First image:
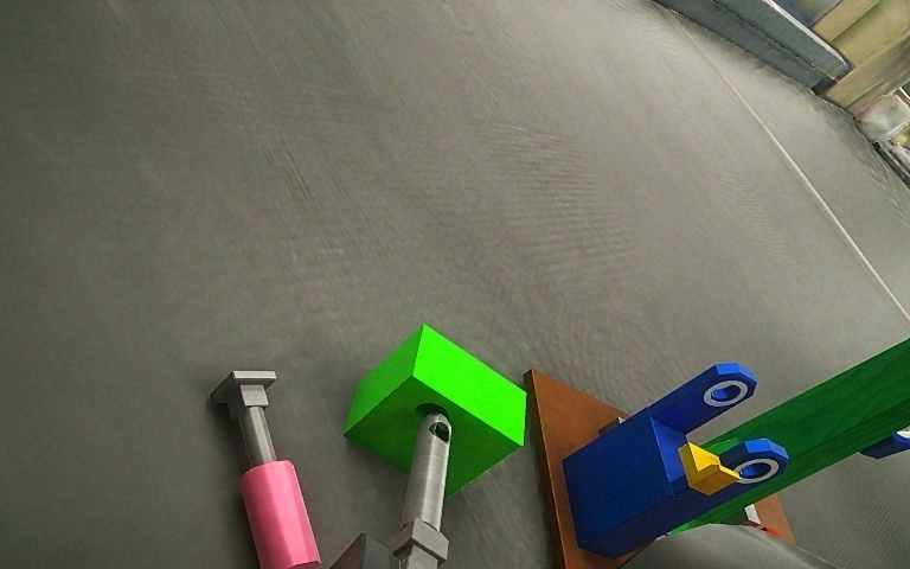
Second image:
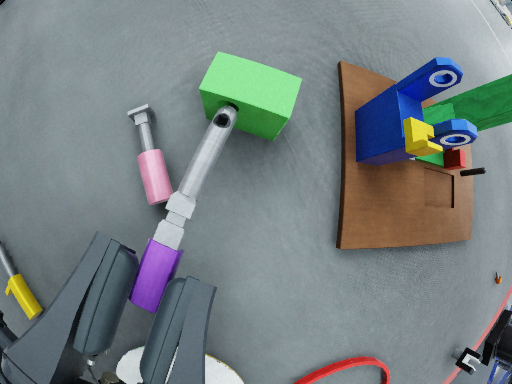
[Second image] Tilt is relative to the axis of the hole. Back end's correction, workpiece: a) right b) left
a
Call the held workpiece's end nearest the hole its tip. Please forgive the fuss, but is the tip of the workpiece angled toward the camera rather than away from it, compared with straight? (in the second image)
No
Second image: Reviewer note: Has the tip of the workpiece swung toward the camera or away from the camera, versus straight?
The tip has swung 8° away from the camera.
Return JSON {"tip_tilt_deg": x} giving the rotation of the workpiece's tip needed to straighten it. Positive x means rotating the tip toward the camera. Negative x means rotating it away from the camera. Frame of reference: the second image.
{"tip_tilt_deg": 8}
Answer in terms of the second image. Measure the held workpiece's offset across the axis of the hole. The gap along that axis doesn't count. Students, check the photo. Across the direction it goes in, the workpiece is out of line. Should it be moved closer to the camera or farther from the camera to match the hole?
Farther
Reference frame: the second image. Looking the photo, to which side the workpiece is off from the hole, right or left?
Right
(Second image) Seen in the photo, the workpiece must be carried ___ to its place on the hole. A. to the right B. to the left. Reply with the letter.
B
